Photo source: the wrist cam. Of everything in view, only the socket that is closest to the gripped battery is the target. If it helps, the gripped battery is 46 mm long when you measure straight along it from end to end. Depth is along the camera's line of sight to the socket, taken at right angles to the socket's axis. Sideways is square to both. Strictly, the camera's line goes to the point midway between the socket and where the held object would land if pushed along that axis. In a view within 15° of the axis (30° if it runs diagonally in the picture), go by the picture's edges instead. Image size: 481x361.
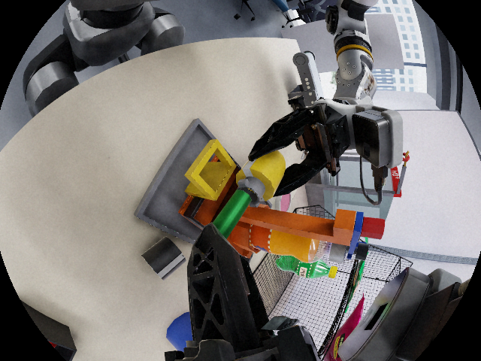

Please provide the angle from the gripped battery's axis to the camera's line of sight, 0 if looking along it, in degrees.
62
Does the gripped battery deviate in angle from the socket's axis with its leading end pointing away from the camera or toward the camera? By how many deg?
8 degrees toward
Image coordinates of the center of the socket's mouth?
(247, 195)
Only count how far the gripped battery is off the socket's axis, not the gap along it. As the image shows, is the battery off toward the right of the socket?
No
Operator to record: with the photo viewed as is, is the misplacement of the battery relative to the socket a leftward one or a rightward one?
Leftward
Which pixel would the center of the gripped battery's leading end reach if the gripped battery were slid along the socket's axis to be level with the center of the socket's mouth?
(244, 194)
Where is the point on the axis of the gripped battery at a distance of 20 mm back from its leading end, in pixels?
(229, 216)
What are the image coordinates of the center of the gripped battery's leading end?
(243, 195)
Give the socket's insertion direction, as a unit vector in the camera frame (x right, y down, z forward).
[0.47, -0.61, 0.64]
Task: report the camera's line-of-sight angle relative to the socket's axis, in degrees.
53
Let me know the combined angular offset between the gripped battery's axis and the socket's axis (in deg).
8
